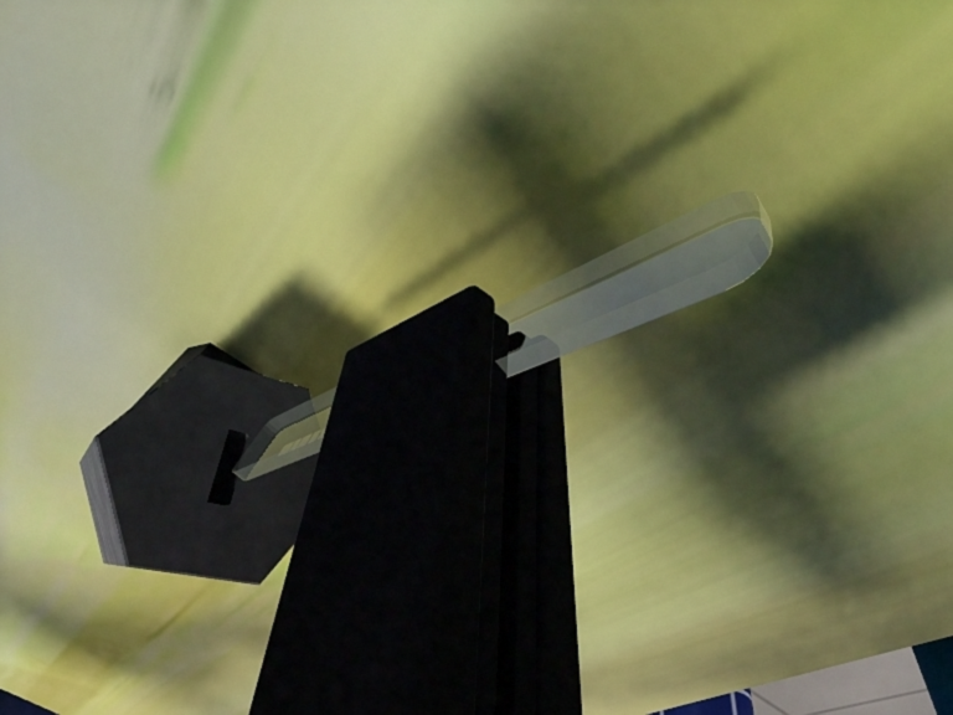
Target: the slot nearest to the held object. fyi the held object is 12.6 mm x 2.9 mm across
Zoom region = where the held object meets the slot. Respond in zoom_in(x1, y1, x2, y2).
zoom_in(170, 370, 380, 580)
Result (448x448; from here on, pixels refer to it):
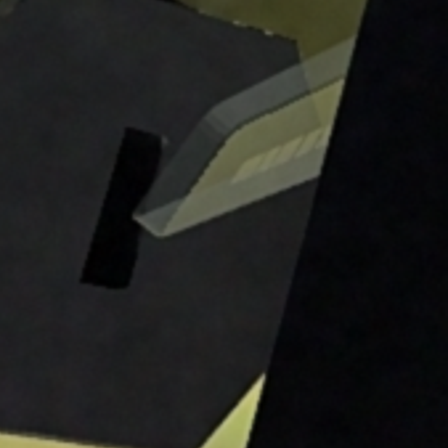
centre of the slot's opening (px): (126, 207)
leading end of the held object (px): (181, 173)
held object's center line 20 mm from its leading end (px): (320, 111)
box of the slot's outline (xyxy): [79, 126, 171, 291]
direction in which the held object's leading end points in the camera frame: [-0.73, 0.32, 0.60]
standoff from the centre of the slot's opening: 8.5 mm
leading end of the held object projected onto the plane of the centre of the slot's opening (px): (153, 185)
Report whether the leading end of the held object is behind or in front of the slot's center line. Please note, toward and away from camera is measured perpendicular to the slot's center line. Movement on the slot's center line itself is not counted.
behind
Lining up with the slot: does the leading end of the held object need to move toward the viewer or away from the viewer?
toward
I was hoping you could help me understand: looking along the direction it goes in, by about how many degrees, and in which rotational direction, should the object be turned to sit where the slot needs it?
23° counterclockwise
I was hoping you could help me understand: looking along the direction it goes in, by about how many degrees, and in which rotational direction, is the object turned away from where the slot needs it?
23° clockwise
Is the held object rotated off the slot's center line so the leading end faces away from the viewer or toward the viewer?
toward
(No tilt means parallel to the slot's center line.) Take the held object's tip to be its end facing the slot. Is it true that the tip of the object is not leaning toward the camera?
No
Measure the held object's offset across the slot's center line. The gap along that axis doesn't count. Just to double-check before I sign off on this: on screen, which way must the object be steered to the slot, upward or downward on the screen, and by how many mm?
Downward, 0.8 mm
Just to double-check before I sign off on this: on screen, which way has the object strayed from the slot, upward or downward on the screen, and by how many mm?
Upward, 0.8 mm
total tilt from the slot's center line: 14 degrees
